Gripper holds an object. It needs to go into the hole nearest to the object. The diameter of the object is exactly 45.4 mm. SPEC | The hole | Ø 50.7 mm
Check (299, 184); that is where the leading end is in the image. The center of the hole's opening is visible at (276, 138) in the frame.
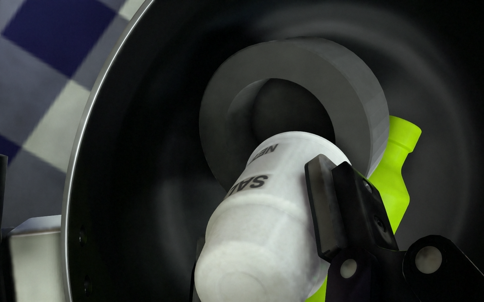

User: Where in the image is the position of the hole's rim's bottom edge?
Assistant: (274, 193)
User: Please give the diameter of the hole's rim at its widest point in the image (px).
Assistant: 121 px
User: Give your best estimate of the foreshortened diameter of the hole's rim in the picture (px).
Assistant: 105 px
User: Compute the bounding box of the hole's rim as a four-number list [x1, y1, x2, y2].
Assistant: [224, 78, 335, 195]
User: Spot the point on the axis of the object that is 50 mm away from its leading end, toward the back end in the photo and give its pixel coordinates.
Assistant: (264, 252)
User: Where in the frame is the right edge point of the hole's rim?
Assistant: (335, 148)
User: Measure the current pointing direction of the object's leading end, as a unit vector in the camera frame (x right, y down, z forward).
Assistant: [0.33, -0.34, 0.88]
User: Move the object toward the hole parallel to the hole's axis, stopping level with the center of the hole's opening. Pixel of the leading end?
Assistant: (306, 178)
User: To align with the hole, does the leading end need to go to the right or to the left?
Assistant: Left
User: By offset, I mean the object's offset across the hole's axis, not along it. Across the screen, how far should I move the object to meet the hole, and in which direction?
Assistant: 14 mm to the left
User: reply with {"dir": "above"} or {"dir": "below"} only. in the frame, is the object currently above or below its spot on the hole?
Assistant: {"dir": "below"}
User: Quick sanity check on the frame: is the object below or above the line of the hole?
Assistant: Below
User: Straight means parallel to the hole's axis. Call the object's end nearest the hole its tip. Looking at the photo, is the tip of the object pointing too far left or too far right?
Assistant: It's pointing too far left.
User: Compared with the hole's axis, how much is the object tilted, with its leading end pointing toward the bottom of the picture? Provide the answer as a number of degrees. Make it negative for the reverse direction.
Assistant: -1.5
